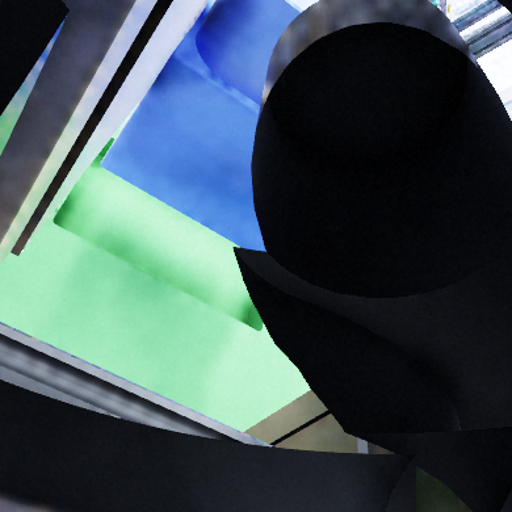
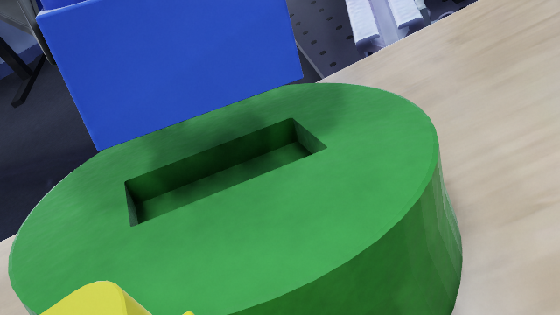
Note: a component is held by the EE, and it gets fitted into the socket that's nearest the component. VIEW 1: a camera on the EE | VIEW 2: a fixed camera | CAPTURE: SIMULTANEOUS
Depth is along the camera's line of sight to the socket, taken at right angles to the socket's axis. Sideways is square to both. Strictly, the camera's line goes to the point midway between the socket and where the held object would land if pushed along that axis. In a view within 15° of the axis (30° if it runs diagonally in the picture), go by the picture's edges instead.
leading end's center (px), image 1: (230, 187)
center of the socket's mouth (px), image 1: (182, 231)
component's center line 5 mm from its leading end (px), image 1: (240, 177)
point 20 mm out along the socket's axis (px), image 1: (215, 200)
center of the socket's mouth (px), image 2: (221, 165)
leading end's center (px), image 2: (195, 98)
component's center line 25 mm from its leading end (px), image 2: (168, 21)
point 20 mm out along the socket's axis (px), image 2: (202, 112)
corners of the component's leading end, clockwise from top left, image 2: (96, 117), (272, 56), (304, 77), (97, 152)
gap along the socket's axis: 25.8 mm
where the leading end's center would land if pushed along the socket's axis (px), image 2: (220, 168)
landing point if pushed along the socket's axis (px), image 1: (186, 228)

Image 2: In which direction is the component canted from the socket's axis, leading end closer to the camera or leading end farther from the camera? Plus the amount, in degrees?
farther, 1°

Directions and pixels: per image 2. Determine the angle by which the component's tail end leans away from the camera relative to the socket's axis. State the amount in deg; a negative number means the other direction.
-1

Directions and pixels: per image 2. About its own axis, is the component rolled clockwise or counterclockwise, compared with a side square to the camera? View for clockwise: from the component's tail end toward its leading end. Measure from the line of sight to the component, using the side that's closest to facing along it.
counterclockwise

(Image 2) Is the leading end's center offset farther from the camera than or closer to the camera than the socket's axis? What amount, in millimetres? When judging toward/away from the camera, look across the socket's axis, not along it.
closer, 1.7 mm

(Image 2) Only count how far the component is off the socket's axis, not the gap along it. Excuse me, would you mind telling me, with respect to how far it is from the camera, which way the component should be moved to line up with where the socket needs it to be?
Farther from the camera
